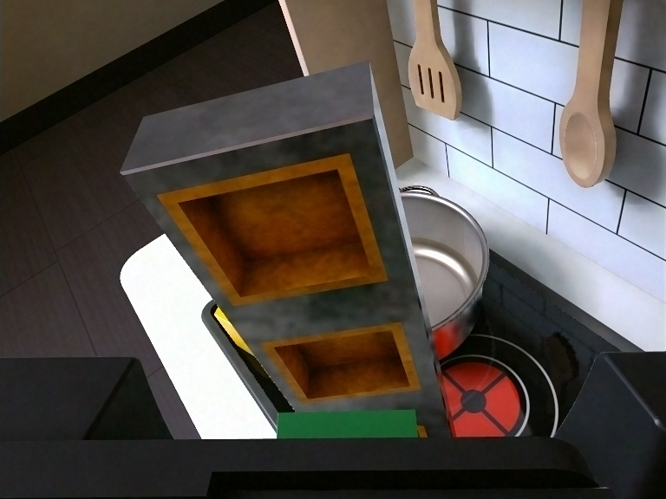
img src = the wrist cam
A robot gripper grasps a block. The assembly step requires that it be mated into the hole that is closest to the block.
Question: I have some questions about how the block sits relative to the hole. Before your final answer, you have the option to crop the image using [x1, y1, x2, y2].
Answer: [220, 240, 460, 480]
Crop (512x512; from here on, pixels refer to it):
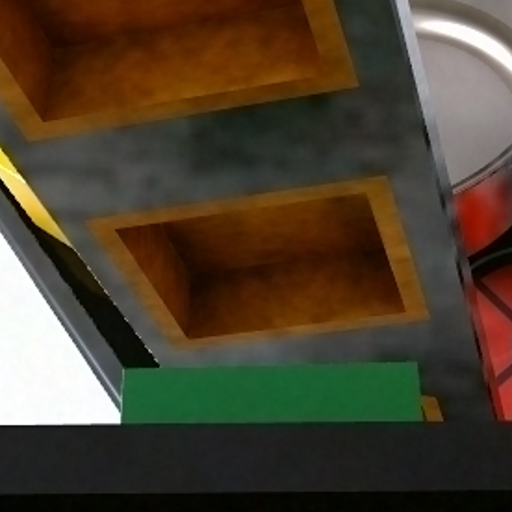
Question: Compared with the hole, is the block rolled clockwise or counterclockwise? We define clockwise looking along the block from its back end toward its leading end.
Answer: Clockwise
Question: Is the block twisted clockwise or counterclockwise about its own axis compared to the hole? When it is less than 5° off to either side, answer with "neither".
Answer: Clockwise
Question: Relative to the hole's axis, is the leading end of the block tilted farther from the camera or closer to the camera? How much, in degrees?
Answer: Closer, 7°
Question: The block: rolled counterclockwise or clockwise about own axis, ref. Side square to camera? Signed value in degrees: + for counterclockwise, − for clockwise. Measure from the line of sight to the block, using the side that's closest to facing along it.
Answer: +1
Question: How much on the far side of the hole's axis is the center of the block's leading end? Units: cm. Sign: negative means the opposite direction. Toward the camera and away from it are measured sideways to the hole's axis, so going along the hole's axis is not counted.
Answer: -0.93
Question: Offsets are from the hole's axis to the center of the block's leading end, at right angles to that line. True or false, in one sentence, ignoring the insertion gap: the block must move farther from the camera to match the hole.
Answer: True, it must move farther from the camera.
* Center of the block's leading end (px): (272, 406)
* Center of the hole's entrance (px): (268, 273)
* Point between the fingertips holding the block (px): (264, 453)
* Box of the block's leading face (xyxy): [122, 361, 417, 442]
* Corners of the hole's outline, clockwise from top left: (114, 229), (365, 192), (406, 312), (188, 339)
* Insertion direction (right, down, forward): [0.00, -0.74, 0.67]
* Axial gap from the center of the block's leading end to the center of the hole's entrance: 2.65 cm
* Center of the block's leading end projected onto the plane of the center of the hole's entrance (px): (269, 243)
